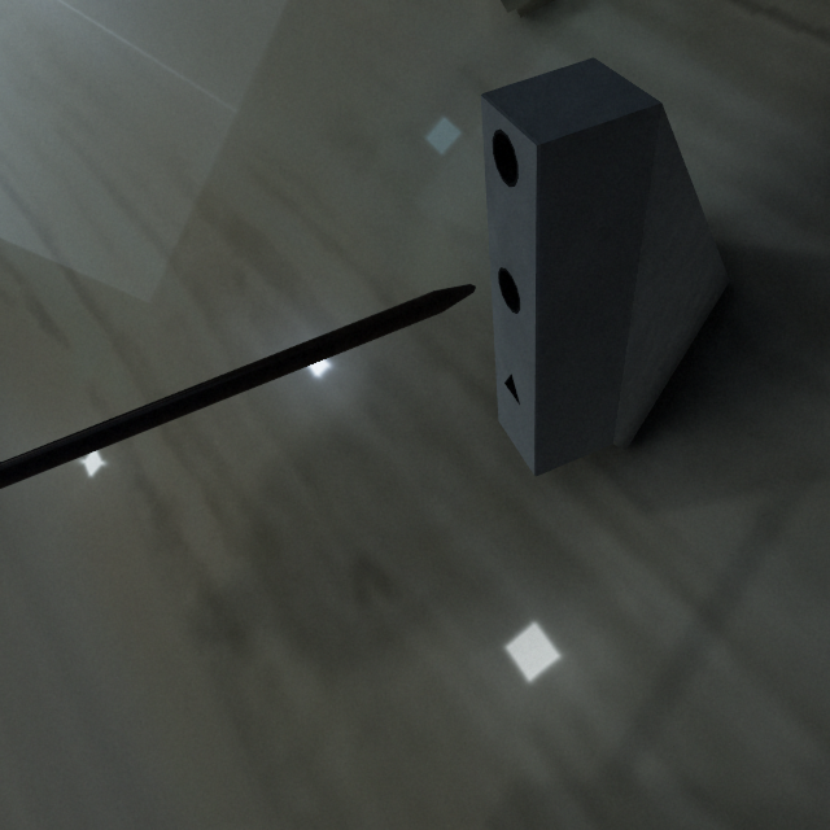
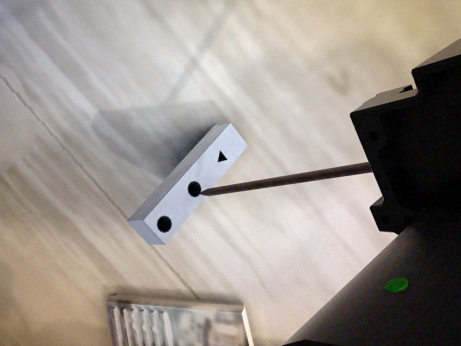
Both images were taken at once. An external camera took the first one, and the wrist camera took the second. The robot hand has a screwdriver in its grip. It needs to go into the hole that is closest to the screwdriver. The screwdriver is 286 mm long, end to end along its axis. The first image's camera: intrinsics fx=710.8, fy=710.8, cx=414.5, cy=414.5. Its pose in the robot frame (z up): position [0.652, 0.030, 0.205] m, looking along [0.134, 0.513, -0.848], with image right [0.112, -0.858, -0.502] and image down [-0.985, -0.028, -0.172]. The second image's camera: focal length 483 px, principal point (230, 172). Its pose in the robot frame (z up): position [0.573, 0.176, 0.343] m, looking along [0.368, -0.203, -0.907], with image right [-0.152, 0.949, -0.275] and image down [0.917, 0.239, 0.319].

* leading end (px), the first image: (476, 286)
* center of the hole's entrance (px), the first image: (509, 290)
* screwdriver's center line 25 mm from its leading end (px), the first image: (369, 329)
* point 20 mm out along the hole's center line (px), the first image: (424, 322)
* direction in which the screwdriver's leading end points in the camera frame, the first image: [0.92, -0.38, 0.10]
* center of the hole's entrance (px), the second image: (194, 189)
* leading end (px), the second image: (200, 193)
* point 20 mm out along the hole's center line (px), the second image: (211, 186)
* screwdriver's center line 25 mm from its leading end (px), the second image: (224, 189)
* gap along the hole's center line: 6.5 mm
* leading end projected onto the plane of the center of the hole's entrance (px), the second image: (195, 194)
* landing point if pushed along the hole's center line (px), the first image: (503, 276)
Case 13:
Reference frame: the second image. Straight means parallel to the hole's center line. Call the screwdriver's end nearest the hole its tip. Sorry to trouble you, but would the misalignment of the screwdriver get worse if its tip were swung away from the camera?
No
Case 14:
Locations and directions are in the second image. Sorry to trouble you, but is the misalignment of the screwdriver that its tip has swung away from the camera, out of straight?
No
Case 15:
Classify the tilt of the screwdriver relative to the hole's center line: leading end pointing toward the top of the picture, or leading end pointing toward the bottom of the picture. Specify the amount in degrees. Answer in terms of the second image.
1° down
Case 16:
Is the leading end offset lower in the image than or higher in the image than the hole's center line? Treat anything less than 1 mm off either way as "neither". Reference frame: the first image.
higher
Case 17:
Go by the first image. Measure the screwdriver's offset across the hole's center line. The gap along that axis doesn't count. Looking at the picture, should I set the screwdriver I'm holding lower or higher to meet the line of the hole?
lower
